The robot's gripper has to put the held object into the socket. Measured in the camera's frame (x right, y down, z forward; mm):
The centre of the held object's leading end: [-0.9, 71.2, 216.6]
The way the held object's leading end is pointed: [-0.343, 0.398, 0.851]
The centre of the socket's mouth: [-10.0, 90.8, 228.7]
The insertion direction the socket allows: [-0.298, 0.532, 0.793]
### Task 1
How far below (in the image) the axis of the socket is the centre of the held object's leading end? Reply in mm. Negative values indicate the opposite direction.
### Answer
-9.5
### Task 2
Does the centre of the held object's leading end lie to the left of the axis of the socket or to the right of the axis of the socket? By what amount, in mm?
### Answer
2.4 mm right
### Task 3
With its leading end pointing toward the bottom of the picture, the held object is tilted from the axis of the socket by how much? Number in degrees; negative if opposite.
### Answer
-8
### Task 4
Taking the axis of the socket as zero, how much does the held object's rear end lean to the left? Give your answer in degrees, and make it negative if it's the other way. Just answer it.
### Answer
-3
